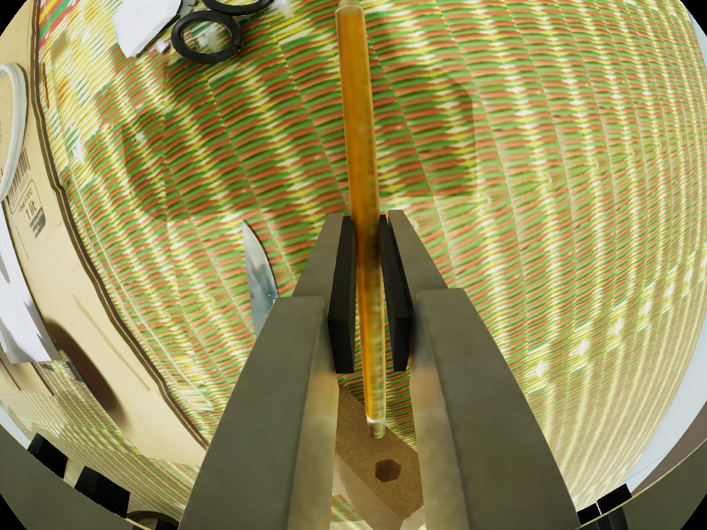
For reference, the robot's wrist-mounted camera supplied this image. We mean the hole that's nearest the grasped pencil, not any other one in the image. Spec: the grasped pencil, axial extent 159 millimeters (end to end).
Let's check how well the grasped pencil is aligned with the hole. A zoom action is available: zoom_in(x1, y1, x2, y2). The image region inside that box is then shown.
zoom_in(310, 390, 420, 500)
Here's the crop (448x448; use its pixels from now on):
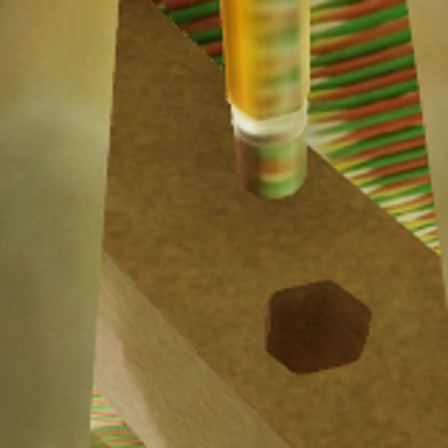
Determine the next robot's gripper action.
Tilt the grasped pencil's rear end 3.4° right, pivoting on its leading end. Move the grasped pencil 6 mm right and 5 mm closer to the camera. Then slide it straight in.
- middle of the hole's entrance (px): (314, 326)
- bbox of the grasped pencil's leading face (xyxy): [239, 154, 306, 204]
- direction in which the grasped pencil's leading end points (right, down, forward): [0.07, 0.94, 0.32]
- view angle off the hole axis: 29.4°
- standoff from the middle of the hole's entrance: 23 mm
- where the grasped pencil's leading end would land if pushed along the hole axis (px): (264, 290)
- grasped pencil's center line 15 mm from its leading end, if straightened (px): (278, 87)
